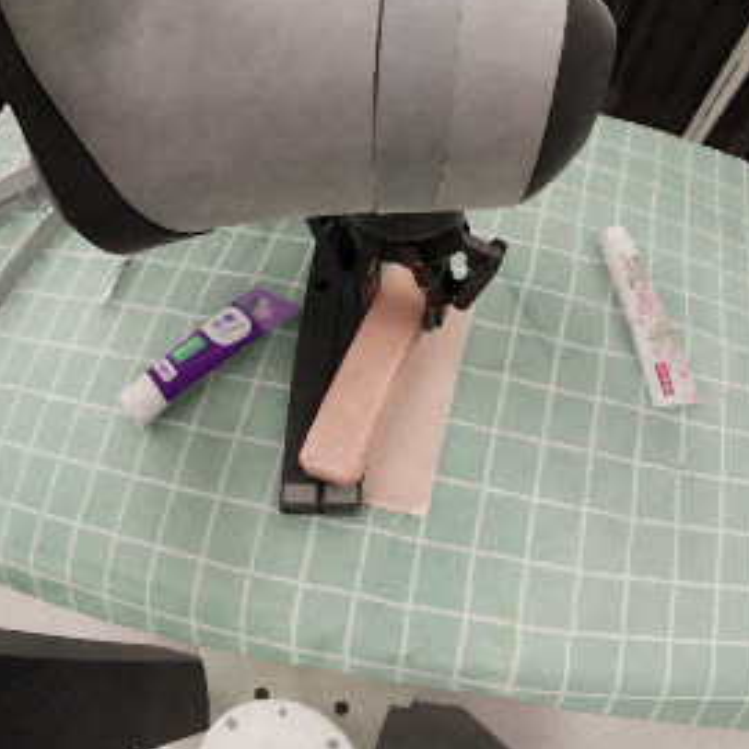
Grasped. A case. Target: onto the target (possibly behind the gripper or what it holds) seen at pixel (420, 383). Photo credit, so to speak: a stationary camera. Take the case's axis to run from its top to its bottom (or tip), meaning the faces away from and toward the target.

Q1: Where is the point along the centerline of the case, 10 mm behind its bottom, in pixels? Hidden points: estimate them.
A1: (377, 355)

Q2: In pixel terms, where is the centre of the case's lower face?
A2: (378, 362)

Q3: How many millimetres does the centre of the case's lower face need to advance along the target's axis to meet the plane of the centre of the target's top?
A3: Unclear from this far: probably 0 to 26 mm. A closer look would settle it.

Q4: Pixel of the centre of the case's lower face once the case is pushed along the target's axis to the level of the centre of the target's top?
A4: (378, 372)

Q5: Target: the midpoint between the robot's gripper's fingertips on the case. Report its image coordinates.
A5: (401, 308)

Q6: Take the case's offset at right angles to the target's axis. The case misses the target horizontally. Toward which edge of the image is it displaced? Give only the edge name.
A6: left

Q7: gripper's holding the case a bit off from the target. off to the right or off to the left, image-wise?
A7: to the left

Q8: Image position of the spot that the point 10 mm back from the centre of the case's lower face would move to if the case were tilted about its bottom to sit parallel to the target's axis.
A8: (378, 355)

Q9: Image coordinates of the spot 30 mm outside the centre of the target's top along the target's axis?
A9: (421, 365)

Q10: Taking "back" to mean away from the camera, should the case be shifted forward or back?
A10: forward

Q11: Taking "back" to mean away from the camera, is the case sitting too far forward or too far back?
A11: too far back

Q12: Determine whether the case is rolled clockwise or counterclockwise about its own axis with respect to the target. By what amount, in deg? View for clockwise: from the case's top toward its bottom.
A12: 9 degrees clockwise

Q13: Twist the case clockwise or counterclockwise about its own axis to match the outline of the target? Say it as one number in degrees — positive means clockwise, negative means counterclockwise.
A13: -9

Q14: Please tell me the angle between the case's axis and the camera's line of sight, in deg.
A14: 29
